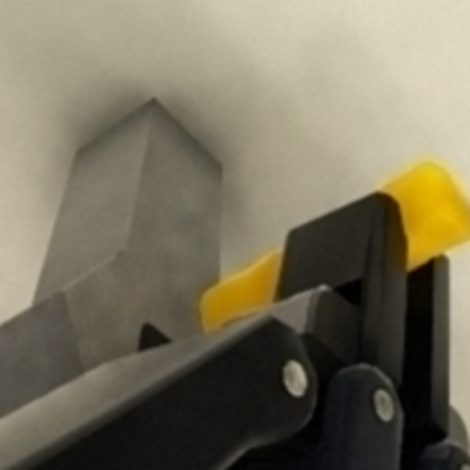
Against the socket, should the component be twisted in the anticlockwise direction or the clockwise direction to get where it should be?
clockwise

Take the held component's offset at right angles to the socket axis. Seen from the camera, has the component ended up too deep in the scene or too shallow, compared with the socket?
Too deep

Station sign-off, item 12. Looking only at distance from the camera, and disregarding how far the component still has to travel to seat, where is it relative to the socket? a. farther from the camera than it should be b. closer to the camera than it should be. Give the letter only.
a

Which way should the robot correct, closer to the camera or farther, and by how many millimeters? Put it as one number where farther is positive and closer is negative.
-10.0 mm

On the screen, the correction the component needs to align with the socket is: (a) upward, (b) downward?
(b) downward

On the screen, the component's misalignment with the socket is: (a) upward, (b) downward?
(a) upward

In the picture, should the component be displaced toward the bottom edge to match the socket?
Yes

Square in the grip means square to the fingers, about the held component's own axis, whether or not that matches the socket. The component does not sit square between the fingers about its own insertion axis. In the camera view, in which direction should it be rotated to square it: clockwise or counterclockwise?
Clockwise

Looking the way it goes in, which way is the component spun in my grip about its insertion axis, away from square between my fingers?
Counterclockwise
